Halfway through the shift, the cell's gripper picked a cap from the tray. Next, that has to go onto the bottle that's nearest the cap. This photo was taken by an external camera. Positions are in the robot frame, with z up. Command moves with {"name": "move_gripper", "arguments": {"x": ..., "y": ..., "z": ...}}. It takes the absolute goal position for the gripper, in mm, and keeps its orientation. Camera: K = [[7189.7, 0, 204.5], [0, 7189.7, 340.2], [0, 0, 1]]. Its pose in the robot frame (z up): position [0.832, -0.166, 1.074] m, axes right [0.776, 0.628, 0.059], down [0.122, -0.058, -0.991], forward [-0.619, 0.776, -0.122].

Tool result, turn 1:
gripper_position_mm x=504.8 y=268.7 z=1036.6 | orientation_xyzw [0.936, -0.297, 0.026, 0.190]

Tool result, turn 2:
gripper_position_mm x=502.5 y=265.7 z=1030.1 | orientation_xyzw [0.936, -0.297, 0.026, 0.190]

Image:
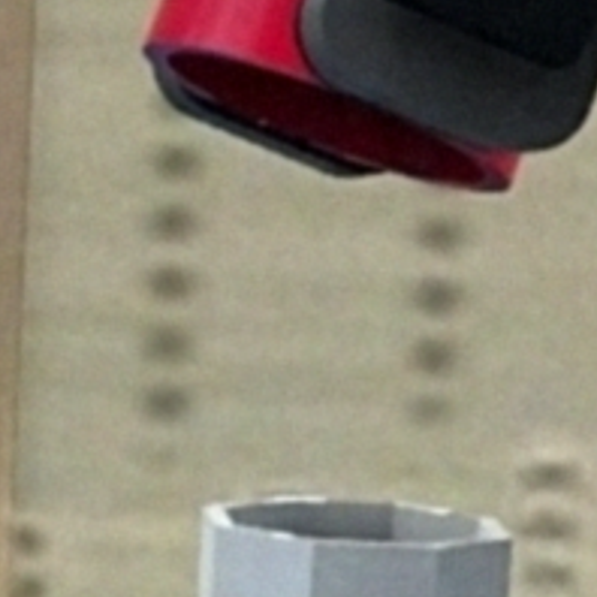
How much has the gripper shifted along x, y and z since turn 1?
x=-2.3 y=-3.0 z=-6.5
